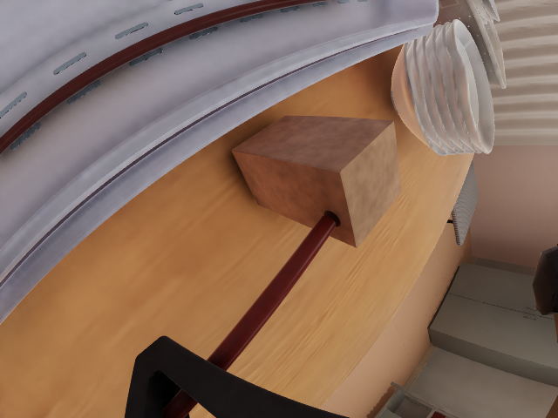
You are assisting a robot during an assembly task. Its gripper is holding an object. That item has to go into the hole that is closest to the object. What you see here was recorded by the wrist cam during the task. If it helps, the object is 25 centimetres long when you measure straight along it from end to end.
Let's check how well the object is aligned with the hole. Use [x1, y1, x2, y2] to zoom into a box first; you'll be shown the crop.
[260, 190, 360, 290]
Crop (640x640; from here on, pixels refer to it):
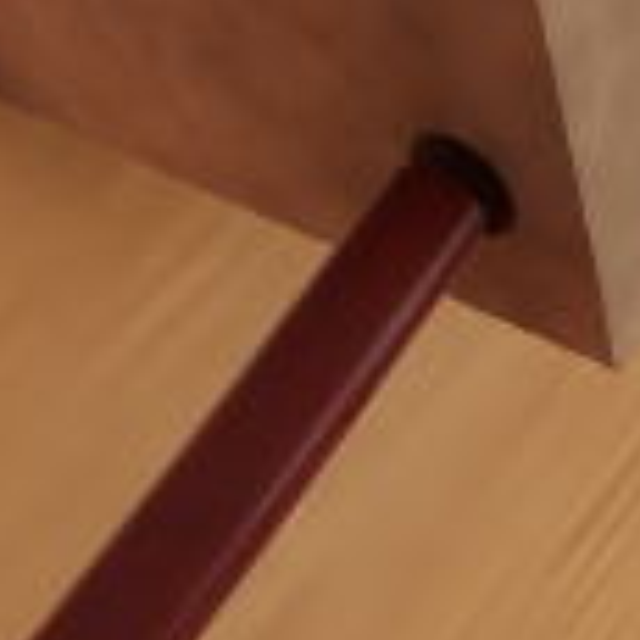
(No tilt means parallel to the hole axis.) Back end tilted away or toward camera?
toward
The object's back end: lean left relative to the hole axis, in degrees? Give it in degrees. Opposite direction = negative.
-7.0
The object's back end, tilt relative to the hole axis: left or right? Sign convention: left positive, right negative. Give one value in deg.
-7.0
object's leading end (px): (436, 205)
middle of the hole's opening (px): (461, 184)
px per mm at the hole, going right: 17.0
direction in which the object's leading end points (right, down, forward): [0.58, -0.63, 0.52]
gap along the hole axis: 2.4 mm
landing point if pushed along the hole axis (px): (461, 180)
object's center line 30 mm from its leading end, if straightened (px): (71, 571)
